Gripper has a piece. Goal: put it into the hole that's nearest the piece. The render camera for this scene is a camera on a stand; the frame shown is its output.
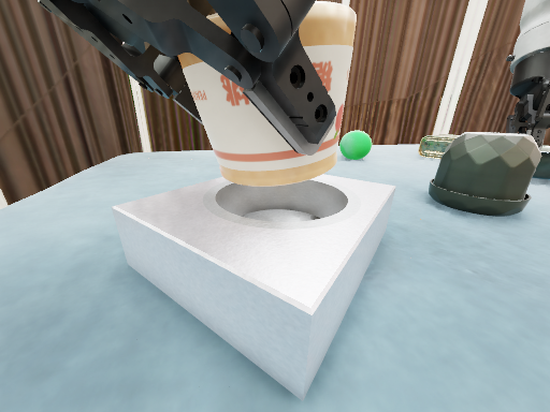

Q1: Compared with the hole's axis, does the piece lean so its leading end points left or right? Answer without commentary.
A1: right
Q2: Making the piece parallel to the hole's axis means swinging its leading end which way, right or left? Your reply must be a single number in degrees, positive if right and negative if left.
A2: -7
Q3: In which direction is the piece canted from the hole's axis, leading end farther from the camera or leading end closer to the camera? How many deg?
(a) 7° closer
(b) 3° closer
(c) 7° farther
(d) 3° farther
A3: c
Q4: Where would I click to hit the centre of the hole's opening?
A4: (281, 193)
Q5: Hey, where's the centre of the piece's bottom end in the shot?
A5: (278, 163)
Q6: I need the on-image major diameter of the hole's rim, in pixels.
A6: 133 px
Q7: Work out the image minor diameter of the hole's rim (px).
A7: 45 px
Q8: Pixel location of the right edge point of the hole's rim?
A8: (345, 194)
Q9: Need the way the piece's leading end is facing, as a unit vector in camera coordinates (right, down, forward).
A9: [0.11, 0.87, 0.48]
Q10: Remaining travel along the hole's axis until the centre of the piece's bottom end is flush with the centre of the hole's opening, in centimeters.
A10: 1.89 cm
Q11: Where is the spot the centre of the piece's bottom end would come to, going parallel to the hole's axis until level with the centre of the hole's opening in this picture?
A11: (277, 190)
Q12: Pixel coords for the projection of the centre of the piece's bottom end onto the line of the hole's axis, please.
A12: (282, 164)
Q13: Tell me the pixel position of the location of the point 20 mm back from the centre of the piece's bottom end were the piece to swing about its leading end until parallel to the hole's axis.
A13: (278, 130)
